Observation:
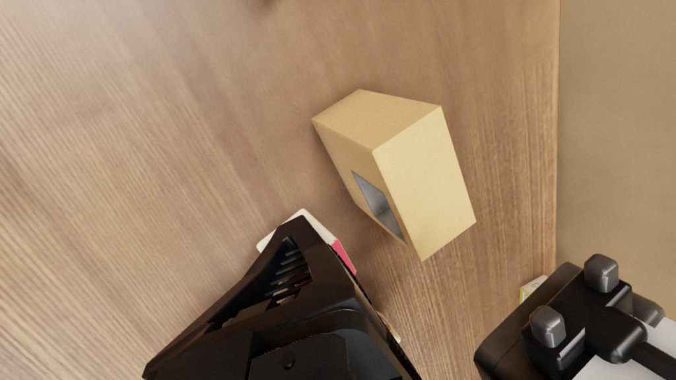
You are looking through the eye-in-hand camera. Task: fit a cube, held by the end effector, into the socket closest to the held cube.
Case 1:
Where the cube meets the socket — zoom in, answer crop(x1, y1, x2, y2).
crop(240, 160, 400, 320)
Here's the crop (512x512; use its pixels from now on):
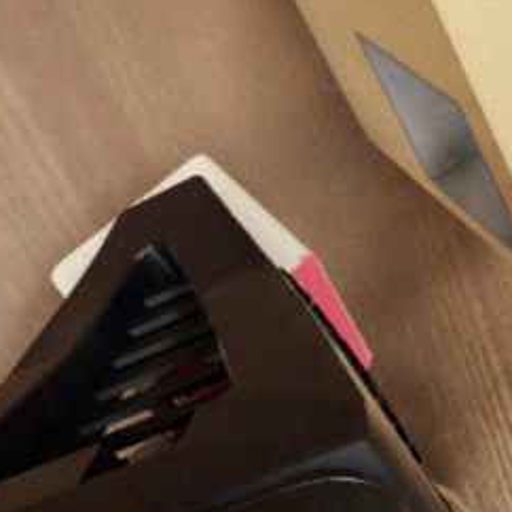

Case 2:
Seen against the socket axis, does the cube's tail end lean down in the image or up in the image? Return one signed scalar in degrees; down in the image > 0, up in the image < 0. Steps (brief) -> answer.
Leading end at (289, 254)
10 mm back along its center line: (239, 297)
If it were straight, that would be at (235, 292)
The difference has a component of 6.1 px down in the image
At about 6.6 px/mm, that's 6.1 / 6.6 = 0.9 mm
Its tail end leans asin(0.9 / 10) = 5° that way, so its leading end points up in the image
Answer: 5

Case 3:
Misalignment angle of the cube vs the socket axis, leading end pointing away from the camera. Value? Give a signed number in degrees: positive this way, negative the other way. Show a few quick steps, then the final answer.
If it were straight, the cube would be seen about 87° from end-on
It's seen about 82° from end-on
Its tail end leans 87 - 82 = 5° toward the camera, so its leading end points away from the camera
Answer: 5

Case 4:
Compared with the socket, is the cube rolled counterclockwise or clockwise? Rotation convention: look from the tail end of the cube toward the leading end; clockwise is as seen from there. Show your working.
Across its leading end, its midline runs from (238, 206) to (347, 310)
Matched to the socket, that would run from (246, 219) to (338, 296)
So it's rolled about 12° clockwise
Answer: clockwise
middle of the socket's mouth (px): (442, 147)
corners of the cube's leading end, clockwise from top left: (203, 148), (314, 251), (376, 362), (269, 257)
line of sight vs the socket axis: 77 degrees
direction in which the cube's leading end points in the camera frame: [0.76, -0.61, 0.24]
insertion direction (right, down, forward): [0.82, -0.55, 0.15]
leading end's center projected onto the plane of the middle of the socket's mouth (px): (443, 148)
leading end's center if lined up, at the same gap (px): (288, 253)
